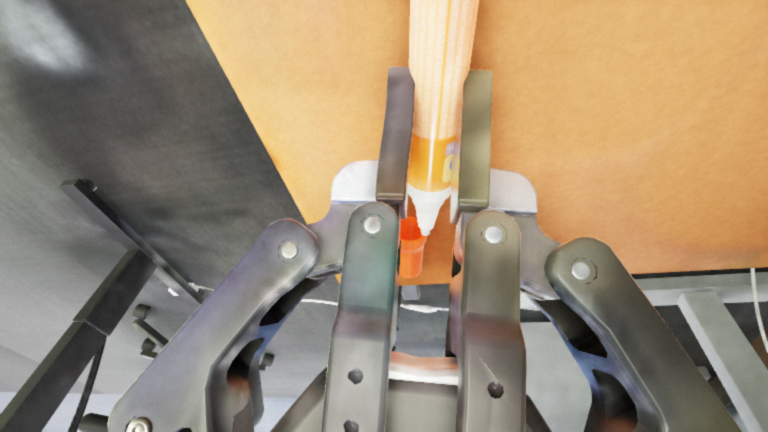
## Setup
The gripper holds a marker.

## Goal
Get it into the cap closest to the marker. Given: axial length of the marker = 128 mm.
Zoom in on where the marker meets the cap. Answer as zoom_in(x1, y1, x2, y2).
zoom_in(350, 180, 480, 310)
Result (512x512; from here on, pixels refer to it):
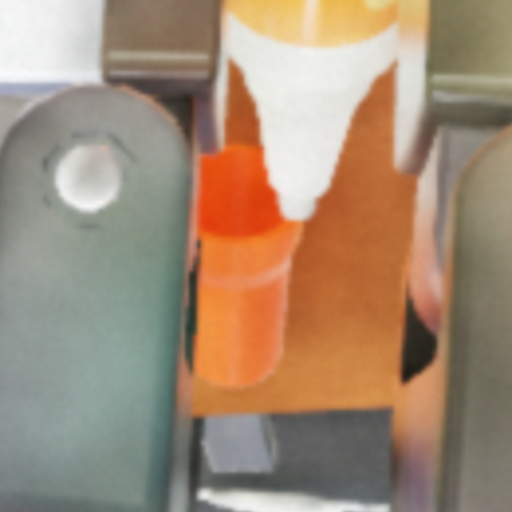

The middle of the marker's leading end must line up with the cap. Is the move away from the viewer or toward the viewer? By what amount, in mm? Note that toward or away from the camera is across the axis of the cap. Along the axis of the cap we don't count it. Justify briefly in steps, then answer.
Leading end at [296, 212], cap at [236, 192]
Gap along the axis ≈ 4.1 mm
Pushed straight in, it lands at [294, 239]
Its miss has a component of 43.3 px toward the viewer
Scale that way ≈ 7.08 px/mm
Offset = 43.3 / 7.08 = 6.1 mm
=> away, 6.1 mm

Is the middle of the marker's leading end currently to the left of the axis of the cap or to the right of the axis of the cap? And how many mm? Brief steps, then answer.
Leading end at [296, 212], cap at [236, 192]
Gap along the axis ≈ 4.1 mm
Pushed straight in, it lands at [294, 239]
Its miss has a component of 60.0 px to the right
Scale that way ≈ 9.62 px/mm
Offset = 60.0 / 9.62 = 6.2 mm
=> right, 6.2 mm

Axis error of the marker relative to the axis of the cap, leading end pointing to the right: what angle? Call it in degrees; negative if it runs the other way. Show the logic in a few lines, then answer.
Leading end at [296, 212]
20 mm back along its center line: [308, 64]
If it were straight, that would be at [306, 62]
The difference has a component of 2.2 px to the right
At about 11.15 px/mm, that's 2.2 / 11.15 = 0.2 mm
Its tail end leans asin(0.2 / 20) = 1° that way, so its leading end points to the left
=> -1
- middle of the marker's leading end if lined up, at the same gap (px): [237, 165]
